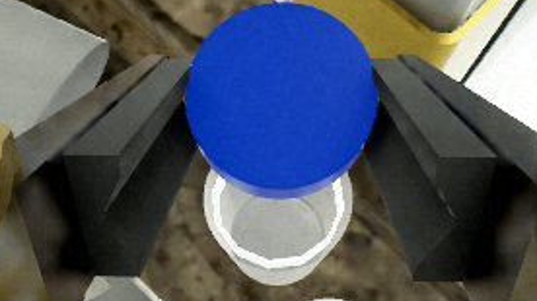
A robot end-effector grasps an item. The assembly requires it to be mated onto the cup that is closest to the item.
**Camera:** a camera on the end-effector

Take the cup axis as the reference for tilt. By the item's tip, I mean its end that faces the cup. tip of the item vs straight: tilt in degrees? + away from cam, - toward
+5°
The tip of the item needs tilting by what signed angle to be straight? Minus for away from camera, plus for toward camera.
+5°
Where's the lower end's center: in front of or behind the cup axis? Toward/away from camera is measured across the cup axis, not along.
Behind
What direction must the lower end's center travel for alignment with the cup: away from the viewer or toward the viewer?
Toward
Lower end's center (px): (280, 111)
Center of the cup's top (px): (277, 199)
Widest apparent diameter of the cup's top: 133 px
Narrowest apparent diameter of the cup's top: 125 px
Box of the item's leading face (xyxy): [191, 25, 371, 199]
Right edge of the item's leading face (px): (371, 112)
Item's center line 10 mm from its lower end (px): (280, 93)
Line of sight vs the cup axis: 17°
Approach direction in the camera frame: [0.02, 0.16, 0.99]
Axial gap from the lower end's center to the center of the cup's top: 23 mm
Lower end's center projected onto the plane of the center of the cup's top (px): (279, 147)
